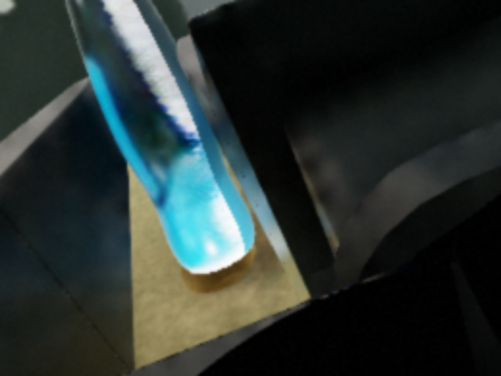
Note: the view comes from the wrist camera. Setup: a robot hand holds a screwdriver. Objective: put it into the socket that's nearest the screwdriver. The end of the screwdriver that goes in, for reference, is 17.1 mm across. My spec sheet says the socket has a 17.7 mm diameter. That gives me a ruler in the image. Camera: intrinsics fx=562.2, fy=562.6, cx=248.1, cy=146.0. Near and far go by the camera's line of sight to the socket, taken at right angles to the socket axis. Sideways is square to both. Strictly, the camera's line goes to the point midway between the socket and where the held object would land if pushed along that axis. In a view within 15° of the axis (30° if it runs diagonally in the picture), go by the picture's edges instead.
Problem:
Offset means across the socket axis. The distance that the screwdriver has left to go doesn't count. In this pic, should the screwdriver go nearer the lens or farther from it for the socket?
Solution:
Farther
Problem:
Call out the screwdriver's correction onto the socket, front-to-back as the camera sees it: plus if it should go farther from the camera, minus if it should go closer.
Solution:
+8.7 mm
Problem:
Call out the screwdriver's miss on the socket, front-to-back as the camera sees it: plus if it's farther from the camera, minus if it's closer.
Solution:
-8.7 mm
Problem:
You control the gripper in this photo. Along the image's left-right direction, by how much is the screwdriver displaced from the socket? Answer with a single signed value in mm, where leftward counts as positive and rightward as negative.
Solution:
-1.3 mm
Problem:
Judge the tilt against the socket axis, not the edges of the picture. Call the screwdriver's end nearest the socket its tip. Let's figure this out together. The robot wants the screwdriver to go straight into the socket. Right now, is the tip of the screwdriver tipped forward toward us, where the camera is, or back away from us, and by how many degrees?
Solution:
Forward toward us, 22 degrees.
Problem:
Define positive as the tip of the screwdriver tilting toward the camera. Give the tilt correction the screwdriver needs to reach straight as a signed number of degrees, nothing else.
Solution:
-22
